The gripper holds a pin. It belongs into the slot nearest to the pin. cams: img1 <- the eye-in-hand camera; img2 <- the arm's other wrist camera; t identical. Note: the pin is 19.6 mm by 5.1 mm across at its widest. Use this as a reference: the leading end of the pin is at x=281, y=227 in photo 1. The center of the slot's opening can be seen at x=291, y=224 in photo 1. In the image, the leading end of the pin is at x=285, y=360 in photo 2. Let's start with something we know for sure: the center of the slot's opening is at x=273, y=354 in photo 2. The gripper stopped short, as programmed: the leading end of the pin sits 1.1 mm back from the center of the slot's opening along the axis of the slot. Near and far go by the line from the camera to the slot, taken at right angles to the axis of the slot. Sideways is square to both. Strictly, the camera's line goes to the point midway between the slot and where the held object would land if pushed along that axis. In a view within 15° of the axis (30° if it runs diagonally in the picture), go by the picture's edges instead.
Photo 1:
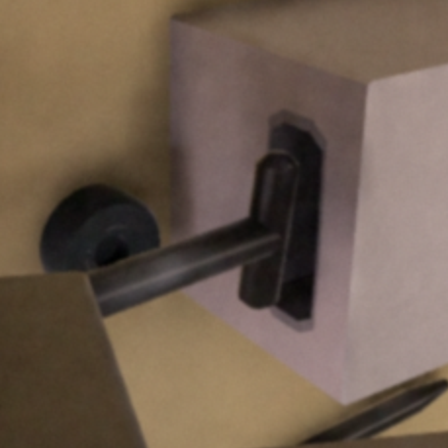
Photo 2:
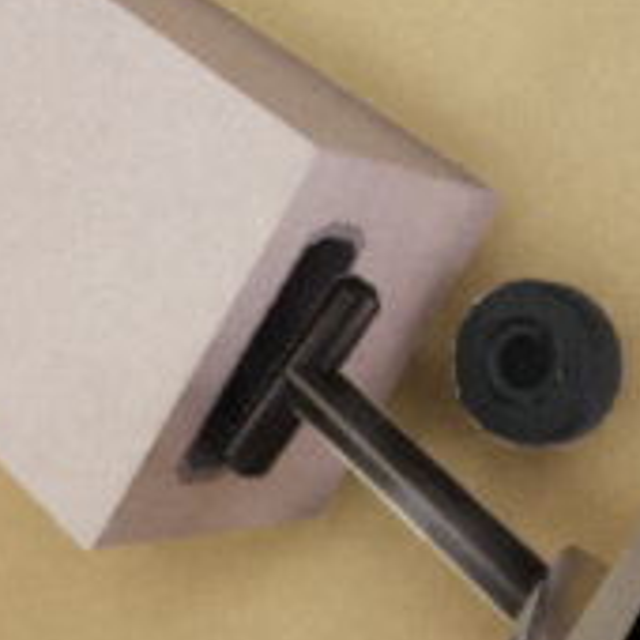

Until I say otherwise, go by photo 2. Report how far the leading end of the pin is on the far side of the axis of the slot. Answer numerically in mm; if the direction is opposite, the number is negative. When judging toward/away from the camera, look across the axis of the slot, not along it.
0
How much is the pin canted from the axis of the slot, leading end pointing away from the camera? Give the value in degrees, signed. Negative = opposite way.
6
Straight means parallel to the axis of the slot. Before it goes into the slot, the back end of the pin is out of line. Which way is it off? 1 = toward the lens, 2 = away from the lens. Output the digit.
1
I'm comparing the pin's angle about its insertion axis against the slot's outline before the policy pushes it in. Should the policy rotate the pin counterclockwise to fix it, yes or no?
Yes.
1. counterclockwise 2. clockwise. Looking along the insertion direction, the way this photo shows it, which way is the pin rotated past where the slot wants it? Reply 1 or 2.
2
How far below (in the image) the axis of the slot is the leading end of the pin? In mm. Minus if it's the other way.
0
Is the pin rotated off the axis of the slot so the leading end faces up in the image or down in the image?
up
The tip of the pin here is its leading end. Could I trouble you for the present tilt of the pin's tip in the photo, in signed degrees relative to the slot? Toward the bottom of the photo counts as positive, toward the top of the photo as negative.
-3°
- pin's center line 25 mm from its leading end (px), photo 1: x=108, y=290
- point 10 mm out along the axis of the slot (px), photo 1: x=220, y=245
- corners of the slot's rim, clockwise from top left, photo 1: x=270, y=116, x=324, y=138, x=311, y=329, x=263, y=298
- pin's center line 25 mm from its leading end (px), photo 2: x=485, y=551
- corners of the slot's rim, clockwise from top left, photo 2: x=312, y=233, x=365, y=242, x=236, y=466, x=176, y=471
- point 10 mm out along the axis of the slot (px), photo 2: x=355, y=422
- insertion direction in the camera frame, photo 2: [-0.72, -0.45, 0.53]
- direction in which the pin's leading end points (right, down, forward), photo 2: [-0.65, -0.44, 0.63]
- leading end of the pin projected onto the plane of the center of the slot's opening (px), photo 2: x=276, y=352
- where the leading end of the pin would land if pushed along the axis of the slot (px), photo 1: x=289, y=225
